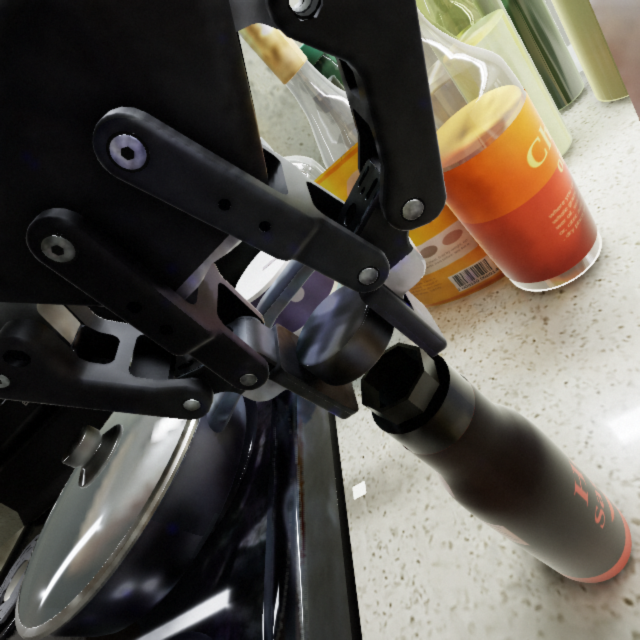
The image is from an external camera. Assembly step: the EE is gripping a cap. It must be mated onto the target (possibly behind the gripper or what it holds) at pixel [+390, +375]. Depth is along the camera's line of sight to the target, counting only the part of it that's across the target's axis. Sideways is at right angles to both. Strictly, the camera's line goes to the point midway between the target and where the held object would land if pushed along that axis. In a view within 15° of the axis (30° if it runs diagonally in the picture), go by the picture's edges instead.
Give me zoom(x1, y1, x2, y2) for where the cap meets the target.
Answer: zoom(290, 250, 480, 440)
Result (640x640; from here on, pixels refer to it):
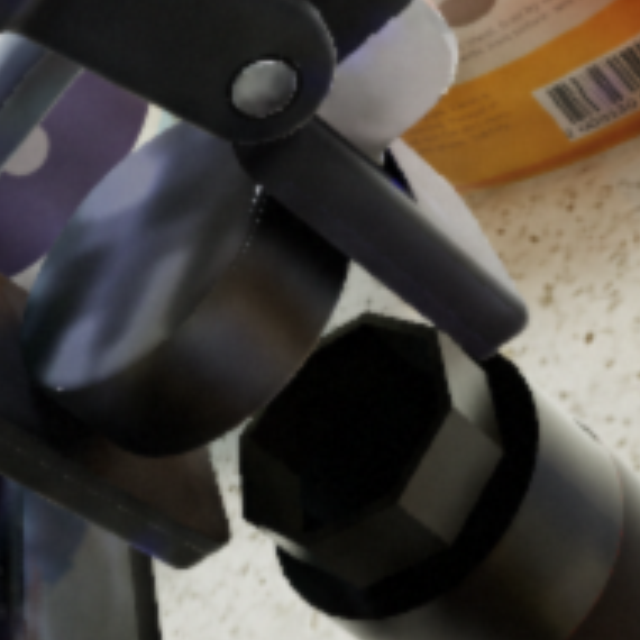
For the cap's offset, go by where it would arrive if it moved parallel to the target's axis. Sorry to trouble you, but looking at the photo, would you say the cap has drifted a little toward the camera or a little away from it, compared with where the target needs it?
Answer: away
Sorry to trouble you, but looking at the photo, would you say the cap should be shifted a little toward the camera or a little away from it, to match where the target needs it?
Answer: toward
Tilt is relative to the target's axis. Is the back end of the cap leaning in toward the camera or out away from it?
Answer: away
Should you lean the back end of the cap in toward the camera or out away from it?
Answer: toward
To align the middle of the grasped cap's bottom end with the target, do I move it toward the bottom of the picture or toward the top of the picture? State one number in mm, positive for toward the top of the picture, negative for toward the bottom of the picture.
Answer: -1
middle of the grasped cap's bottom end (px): [223, 315]
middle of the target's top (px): [338, 423]
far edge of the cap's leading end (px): [162, 265]
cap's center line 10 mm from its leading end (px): [152, 257]
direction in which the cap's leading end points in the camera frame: [0.70, 0.57, 0.43]
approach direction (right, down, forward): [0.69, 0.57, 0.46]
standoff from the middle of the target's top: 16 mm
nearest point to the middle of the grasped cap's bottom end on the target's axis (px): [236, 338]
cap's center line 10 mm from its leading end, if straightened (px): [154, 257]
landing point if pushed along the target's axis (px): [323, 399]
